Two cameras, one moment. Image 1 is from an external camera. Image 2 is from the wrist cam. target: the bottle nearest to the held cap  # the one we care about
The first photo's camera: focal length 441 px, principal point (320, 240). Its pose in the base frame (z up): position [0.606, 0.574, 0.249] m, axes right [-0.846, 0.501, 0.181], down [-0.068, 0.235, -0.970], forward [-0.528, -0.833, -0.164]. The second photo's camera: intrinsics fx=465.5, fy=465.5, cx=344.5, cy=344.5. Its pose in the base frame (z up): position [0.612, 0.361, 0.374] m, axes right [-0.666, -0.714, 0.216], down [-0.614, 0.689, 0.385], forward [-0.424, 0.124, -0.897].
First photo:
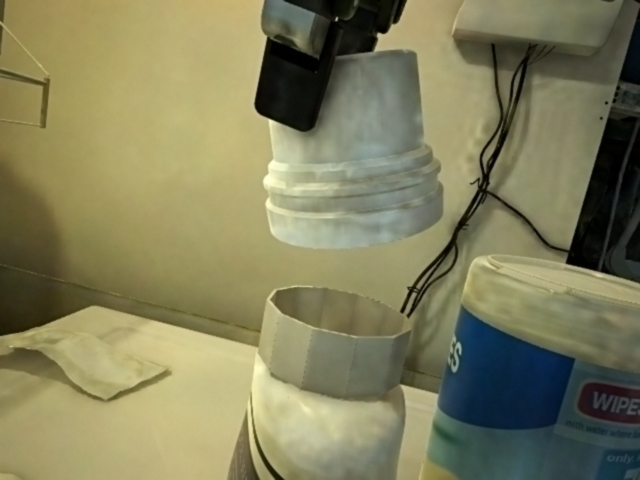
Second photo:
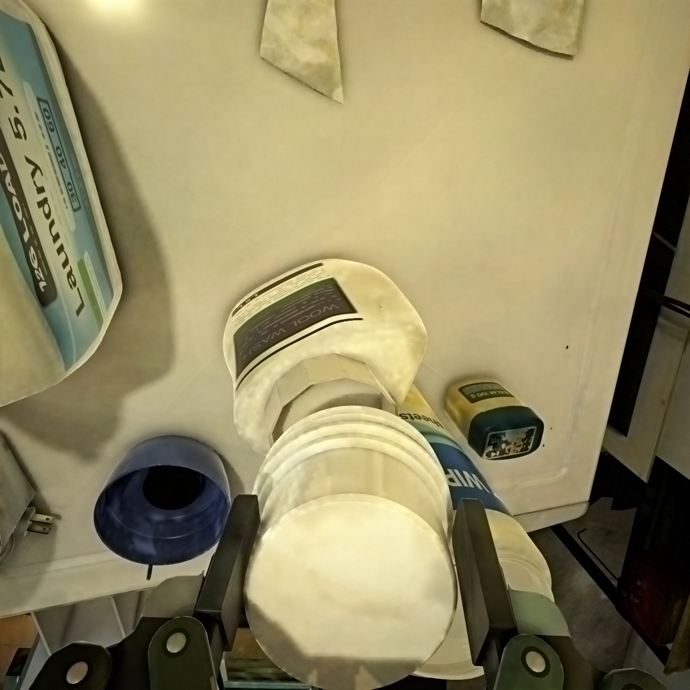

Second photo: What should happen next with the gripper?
Swing the held cap's back end 8° right and 18° to the far side, pivoting on its leading end. Move the held cap 2.4 mm right and 1.2 mm to the far side. Then slide it straight on.
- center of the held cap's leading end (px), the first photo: (354, 219)
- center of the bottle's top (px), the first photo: (339, 307)
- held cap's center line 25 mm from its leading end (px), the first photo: (348, 161)
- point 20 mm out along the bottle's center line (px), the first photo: (347, 264)
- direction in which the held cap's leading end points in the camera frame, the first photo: [0.12, 0.94, 0.32]
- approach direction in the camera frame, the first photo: [-0.18, 0.97, 0.16]
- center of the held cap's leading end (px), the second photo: (350, 491)
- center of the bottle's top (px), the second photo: (336, 435)
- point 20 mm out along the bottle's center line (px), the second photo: (345, 461)
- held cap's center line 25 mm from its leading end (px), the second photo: (350, 524)
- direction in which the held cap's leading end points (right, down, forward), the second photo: [0.01, -0.14, 0.99]
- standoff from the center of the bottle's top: 40.4 mm
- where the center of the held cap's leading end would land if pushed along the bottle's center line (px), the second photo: (331, 435)
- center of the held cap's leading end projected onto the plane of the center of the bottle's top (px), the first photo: (336, 309)

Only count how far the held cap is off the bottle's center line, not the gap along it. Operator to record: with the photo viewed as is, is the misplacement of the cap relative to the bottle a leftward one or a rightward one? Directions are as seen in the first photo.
Leftward

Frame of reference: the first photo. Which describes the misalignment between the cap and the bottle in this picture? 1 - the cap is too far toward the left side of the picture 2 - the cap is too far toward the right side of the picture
1
